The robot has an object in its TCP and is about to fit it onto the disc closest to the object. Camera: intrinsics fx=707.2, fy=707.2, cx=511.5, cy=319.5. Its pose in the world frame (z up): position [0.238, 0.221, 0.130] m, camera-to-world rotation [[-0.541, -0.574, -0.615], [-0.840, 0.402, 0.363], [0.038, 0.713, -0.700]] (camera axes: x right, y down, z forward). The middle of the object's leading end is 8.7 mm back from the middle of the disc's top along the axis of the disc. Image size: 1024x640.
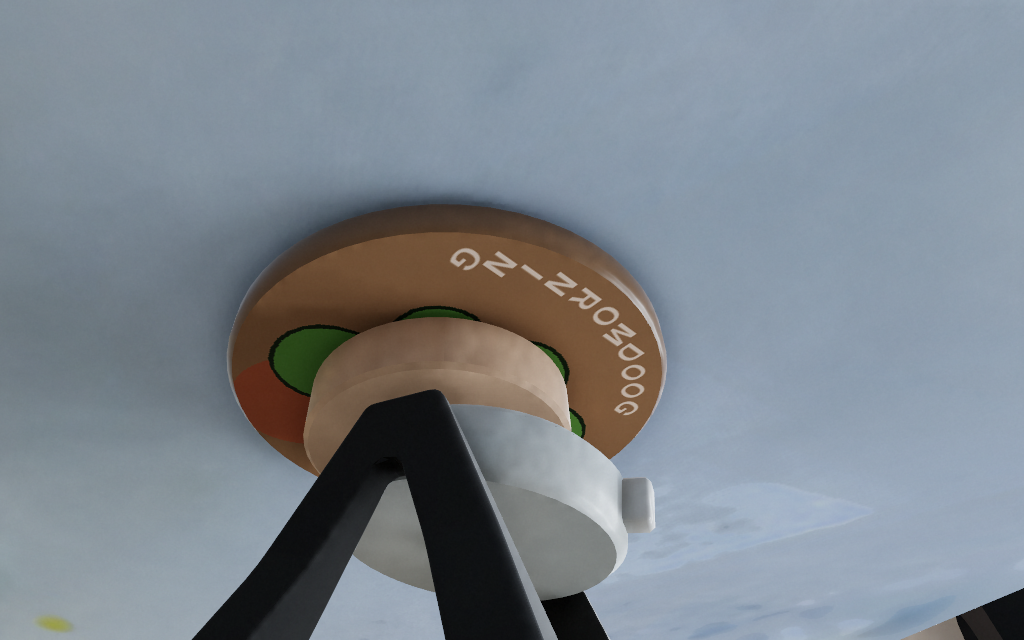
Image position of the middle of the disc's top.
[439, 452]
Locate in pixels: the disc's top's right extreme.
[572, 452]
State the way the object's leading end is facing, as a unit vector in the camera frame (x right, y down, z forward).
[0.10, -0.74, 0.66]
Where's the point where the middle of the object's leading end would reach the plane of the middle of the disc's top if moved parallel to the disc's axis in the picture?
[484, 441]
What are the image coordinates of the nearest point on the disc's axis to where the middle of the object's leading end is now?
[438, 488]
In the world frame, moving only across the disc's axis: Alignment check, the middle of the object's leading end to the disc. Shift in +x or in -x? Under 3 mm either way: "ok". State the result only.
ok
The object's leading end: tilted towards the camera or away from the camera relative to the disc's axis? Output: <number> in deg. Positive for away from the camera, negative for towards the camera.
-3
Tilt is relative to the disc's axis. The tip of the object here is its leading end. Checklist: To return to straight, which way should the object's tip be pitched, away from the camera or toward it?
The tip should be pitched 3° away from the camera.
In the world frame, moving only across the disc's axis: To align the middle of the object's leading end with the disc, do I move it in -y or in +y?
+y
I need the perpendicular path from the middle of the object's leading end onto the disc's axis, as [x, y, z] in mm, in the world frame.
[2.3, 10.0, 0.0]
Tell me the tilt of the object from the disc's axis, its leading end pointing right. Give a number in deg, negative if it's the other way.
8
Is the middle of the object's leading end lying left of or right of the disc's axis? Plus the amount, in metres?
0.0094 m right
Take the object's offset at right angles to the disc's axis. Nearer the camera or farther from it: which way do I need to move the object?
Farther from it.
